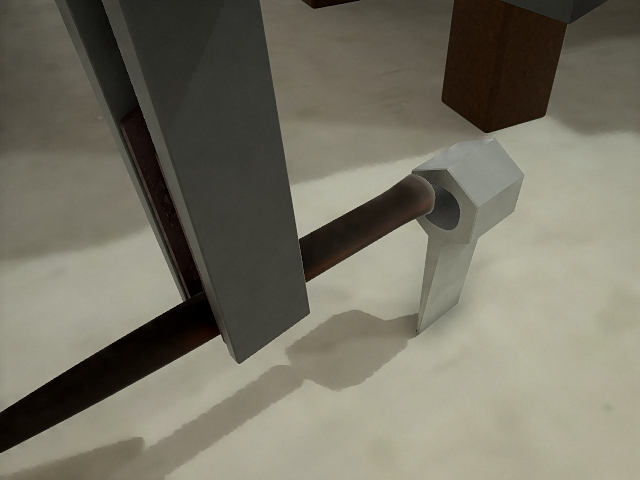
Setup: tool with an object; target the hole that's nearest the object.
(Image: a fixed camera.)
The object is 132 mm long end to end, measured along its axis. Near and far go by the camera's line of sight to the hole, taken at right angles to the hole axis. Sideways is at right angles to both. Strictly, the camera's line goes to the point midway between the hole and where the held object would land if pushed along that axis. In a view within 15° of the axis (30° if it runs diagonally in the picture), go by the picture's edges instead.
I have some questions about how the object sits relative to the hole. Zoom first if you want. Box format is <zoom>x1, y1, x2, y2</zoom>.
<zoom>260, 90, 490, 320</zoom>
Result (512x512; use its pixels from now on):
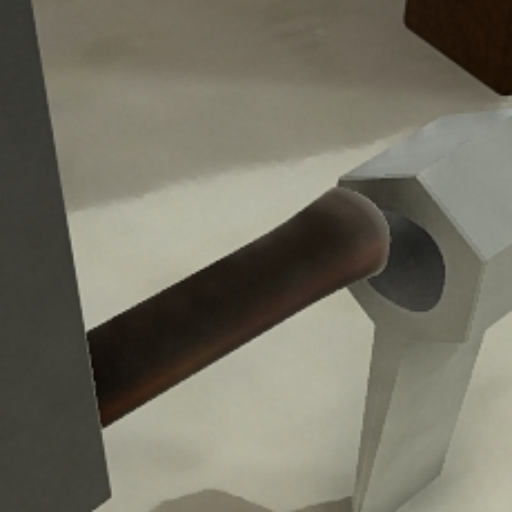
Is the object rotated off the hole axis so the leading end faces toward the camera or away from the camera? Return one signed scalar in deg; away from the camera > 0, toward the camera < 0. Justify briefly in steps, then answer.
If it were straight, the object would be seen about 48° from end-on
It's seen about 51° from end-on
Its back end leans 51 - 48 = 3° away from the camera, so its leading end points toward the camera
Answer: -3
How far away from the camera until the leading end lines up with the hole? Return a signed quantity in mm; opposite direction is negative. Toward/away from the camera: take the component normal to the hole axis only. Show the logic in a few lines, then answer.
Leading end at [361, 227], hole at [400, 261]
Gap along the axis ≈ 5.3 mm
Pushed straight in, it lands at [388, 210]
Its miss has a component of 18.6 px toward the camera
Scale that way ≈ 5.53 px/mm
Offset = 18.6 / 5.53 = 3.4 mm
Answer: 3.4
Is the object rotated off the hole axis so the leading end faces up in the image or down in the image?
down
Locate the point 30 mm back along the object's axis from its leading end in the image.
[178, 331]
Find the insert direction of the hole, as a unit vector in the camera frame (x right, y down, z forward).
[0.72, -0.44, 0.54]
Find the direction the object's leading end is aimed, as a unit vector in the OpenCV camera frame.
[0.76, -0.43, 0.48]
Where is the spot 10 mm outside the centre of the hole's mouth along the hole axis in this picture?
[349, 295]
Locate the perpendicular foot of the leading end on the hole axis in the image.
[373, 279]
